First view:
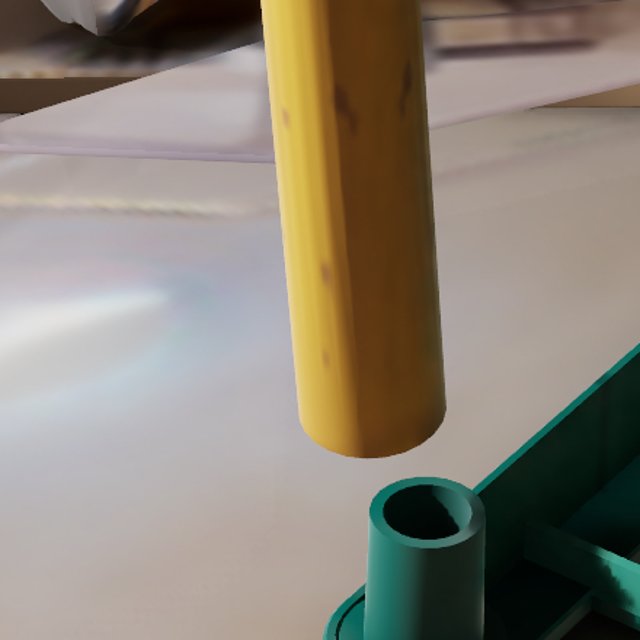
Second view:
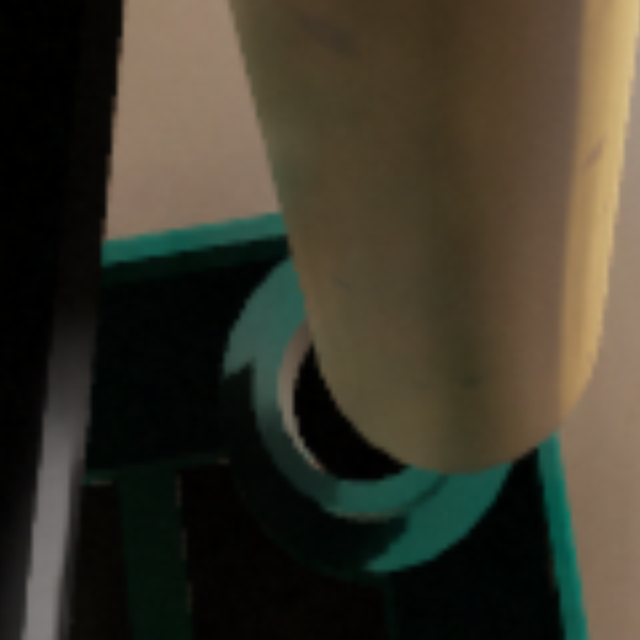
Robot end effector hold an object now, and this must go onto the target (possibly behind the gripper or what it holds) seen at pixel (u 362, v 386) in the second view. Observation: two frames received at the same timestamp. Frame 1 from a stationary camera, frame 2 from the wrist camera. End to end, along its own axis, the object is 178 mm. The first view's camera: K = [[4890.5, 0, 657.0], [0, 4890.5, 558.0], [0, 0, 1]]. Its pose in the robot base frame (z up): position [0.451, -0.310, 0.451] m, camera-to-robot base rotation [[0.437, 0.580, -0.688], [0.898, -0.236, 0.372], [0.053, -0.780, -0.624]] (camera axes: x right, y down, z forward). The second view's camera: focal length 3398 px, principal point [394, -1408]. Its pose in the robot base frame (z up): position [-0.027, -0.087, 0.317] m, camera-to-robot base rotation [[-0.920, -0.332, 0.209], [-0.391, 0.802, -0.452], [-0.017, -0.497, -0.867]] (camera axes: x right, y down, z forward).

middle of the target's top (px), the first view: [427, 512]
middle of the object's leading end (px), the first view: [372, 408]
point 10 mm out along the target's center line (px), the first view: [429, 452]
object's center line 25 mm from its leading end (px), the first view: [361, 264]
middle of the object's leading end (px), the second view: [455, 309]
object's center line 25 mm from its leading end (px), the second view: [450, 232]
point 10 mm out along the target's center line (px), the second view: [358, 380]
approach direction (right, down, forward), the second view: [0.02, 0.50, 0.87]
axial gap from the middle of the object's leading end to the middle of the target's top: 1.60 cm
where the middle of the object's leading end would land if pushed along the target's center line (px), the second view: [456, 322]
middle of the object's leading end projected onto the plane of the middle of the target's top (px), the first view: [370, 503]
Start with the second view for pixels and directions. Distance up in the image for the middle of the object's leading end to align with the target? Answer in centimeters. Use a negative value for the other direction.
-0.40
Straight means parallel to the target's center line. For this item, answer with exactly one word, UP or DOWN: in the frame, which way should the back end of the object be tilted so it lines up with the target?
DOWN
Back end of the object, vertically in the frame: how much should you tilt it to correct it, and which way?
7°, down
